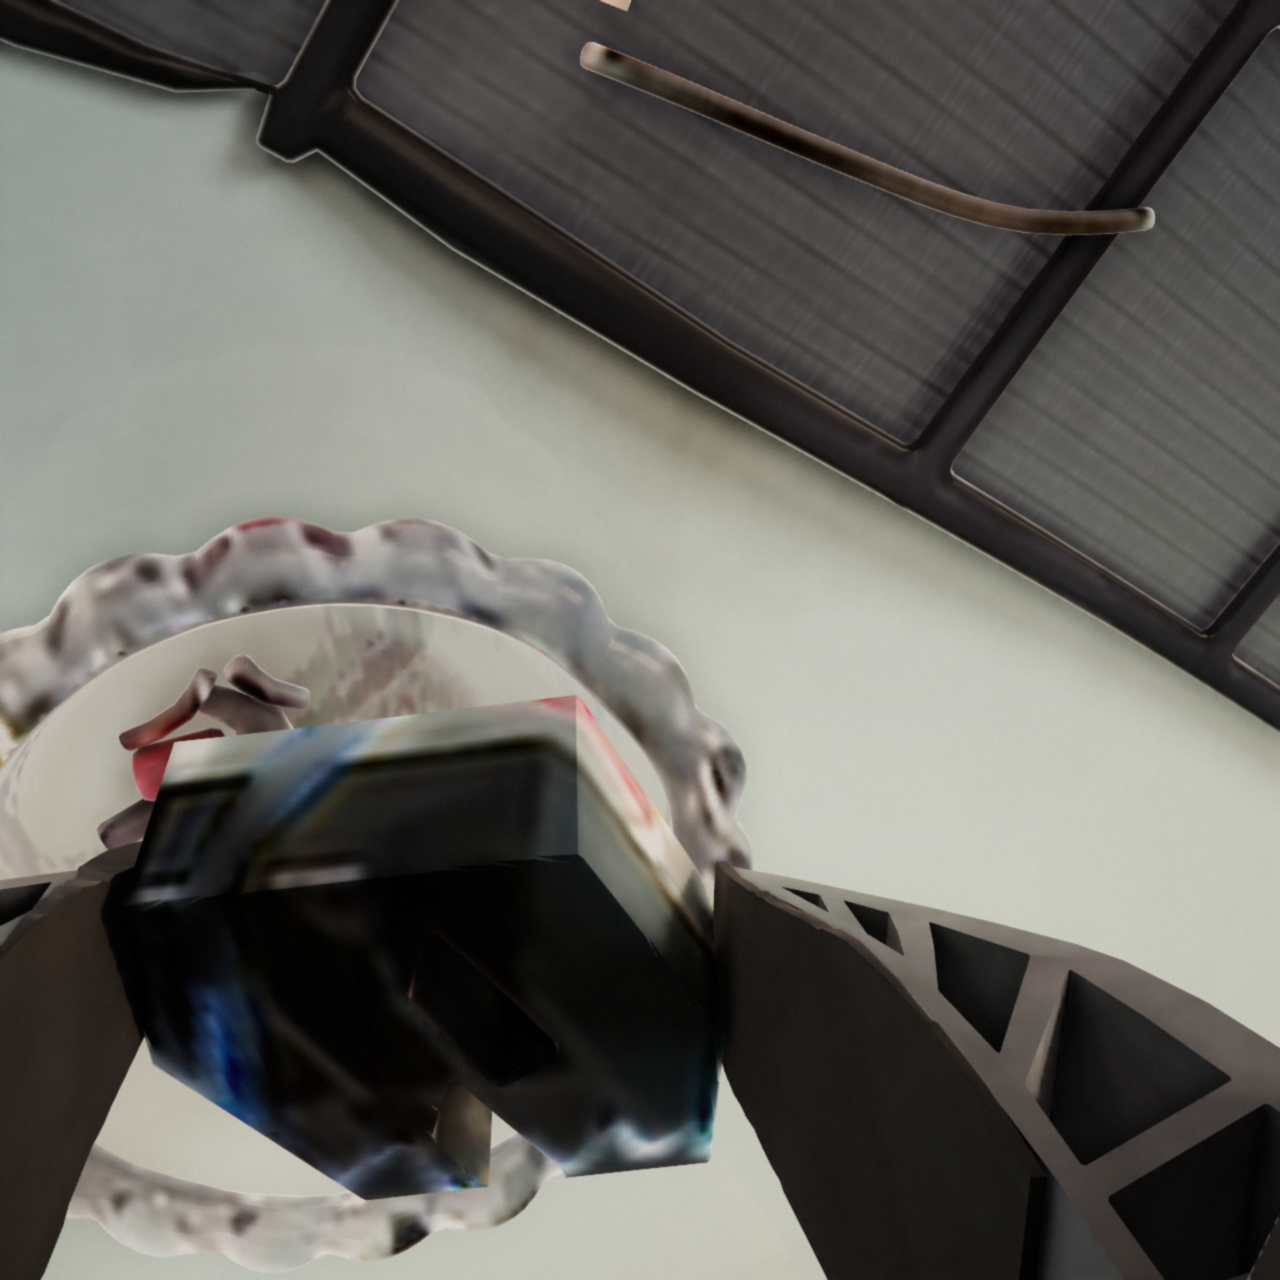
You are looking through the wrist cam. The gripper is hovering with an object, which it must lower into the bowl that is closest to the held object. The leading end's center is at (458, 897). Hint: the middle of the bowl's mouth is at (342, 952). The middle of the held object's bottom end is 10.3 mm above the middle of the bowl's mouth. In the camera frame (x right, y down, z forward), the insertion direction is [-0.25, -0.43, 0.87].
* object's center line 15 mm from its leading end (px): (456, 1040)
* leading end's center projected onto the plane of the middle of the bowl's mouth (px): (445, 835)
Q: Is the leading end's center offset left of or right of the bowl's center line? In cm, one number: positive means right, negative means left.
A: +1.16
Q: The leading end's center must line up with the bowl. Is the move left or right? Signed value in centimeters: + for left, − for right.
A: +1.16
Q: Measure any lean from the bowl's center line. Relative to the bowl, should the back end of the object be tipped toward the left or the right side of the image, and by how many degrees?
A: Toward the right side, 9 degrees
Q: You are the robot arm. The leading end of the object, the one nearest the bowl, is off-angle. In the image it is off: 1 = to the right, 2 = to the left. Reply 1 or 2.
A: 1
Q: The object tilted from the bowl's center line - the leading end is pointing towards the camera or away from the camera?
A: towards
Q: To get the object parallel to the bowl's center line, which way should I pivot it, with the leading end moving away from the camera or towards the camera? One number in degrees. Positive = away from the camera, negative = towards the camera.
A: +15
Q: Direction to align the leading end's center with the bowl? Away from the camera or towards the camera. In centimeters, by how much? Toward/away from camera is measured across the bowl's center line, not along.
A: away, 1.18 cm
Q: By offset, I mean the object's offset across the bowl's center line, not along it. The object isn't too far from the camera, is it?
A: No, it isn't.
